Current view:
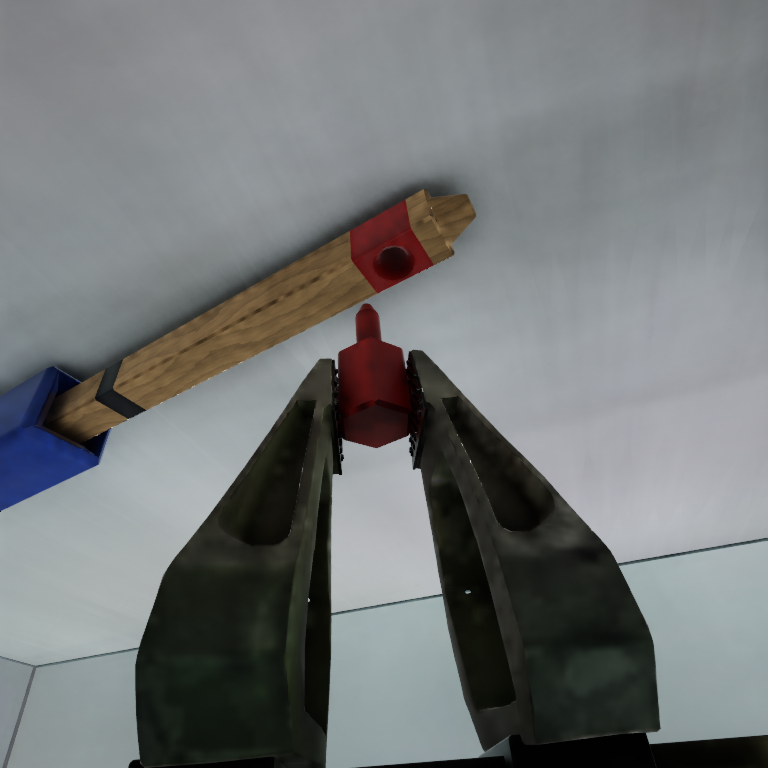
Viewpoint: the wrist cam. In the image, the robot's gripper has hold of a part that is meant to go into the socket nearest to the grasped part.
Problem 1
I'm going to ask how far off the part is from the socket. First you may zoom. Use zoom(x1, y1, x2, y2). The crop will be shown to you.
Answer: zoom(250, 210, 450, 410)
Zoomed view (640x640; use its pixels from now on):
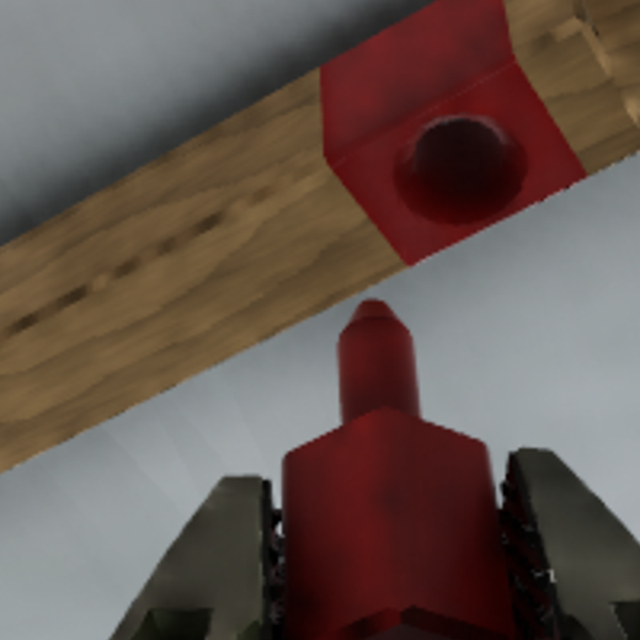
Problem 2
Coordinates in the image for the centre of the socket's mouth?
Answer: (459, 170)
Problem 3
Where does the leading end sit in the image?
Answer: (372, 310)
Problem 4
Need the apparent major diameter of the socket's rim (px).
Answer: 122 px
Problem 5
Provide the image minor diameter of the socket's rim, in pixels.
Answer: 100 px
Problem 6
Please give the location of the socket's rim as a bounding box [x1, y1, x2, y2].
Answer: [398, 118, 520, 220]
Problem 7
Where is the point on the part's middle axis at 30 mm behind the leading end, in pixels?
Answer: (392, 555)
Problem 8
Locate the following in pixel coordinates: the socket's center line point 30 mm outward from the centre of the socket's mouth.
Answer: (489, 392)
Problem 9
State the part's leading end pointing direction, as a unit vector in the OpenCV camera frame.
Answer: [-0.07, -0.75, 0.66]
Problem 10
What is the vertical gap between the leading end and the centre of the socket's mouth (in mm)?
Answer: 11.9 mm
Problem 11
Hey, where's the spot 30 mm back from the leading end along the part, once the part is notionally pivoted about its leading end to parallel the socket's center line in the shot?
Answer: (390, 558)
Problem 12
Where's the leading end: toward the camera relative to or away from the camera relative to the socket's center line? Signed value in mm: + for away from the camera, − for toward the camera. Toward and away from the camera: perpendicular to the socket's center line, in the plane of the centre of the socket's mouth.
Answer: 5.6
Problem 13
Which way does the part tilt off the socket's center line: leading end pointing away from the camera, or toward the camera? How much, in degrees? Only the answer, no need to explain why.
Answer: away, 1°
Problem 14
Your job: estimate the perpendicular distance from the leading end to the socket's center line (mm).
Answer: 10.9 mm
